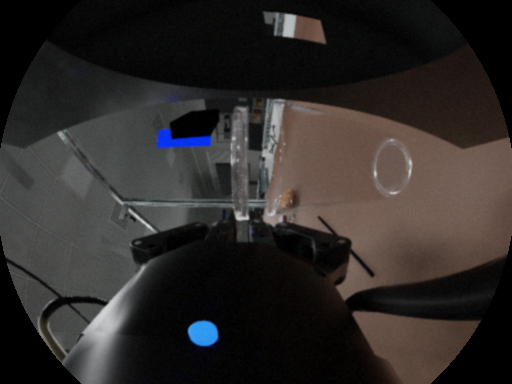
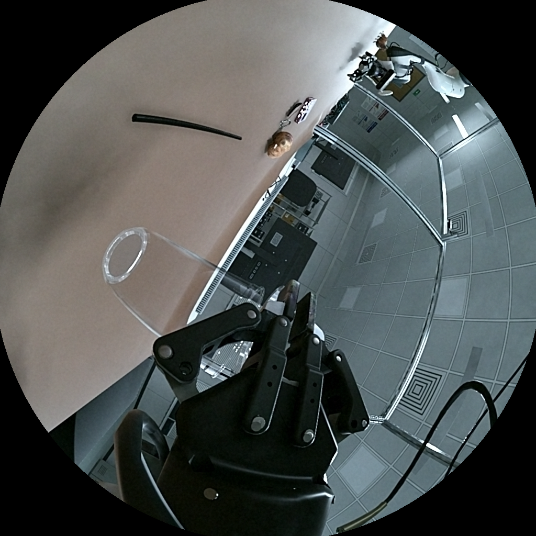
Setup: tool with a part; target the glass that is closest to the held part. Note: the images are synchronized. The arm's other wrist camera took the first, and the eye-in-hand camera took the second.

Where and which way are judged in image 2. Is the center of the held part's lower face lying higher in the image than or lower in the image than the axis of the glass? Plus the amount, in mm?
higher, 10.2 mm
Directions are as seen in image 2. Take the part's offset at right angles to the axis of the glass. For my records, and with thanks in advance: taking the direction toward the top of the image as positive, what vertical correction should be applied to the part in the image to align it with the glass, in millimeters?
-10.2 mm
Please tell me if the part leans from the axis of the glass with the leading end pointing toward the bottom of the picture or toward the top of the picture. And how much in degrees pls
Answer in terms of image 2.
down, 2°
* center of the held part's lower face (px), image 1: (249, 162)
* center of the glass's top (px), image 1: (268, 157)
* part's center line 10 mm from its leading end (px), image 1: (237, 162)
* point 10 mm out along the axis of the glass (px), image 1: (257, 157)
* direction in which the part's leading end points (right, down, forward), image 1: [1.00, -0.02, 0.04]
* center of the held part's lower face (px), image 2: (257, 331)
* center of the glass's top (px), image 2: (237, 332)
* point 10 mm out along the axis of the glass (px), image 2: (246, 337)
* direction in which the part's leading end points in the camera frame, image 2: [-0.86, -0.50, -0.09]
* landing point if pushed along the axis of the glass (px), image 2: (242, 322)
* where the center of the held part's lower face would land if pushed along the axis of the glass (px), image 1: (267, 163)
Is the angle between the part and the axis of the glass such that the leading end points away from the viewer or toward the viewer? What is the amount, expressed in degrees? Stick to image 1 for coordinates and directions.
toward, 1°
